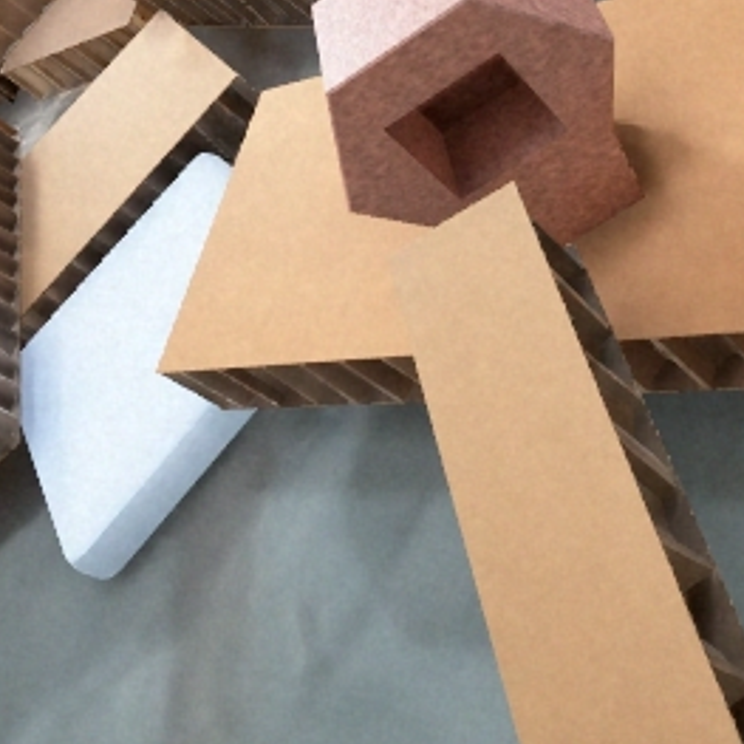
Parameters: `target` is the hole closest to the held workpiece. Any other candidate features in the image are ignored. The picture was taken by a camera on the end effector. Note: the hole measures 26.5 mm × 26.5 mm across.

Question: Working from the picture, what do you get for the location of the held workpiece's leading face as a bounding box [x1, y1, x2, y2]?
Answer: [386, 180, 575, 310]
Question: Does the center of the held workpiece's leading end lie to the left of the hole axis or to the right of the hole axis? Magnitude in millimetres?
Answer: left, 5.5 mm
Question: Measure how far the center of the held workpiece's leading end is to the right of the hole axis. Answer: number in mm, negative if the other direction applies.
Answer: -5.5
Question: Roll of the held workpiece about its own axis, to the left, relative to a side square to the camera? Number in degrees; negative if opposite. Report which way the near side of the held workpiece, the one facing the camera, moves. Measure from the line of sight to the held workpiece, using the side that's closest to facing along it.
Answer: +17
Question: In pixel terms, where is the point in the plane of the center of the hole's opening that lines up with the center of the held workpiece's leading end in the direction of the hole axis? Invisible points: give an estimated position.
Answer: x=457, y=156
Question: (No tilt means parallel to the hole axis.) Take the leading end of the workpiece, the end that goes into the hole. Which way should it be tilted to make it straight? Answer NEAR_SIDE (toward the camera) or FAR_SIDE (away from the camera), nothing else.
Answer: FAR_SIDE
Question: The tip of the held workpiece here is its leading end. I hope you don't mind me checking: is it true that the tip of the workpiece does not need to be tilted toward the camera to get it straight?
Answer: Yes
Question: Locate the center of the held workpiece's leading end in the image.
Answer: x=484, y=249
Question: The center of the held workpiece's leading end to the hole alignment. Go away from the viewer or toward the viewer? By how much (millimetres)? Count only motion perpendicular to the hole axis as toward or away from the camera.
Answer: toward, 5.2 mm
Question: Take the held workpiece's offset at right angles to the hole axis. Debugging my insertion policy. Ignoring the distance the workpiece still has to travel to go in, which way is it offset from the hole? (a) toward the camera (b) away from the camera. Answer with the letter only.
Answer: b
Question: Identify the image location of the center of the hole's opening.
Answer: x=478, y=130
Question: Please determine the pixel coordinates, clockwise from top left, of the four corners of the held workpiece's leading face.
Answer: x=386, y=256, x=513, y=180, x=575, y=243, x=458, y=310
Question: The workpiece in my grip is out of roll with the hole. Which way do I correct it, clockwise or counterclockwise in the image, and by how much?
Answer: Counterclockwise, by 3°.
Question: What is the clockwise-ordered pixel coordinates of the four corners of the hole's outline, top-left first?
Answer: x=382, y=129, x=498, y=52, x=569, y=130, x=460, y=200
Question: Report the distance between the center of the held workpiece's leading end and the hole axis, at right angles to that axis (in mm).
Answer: 7.6 mm
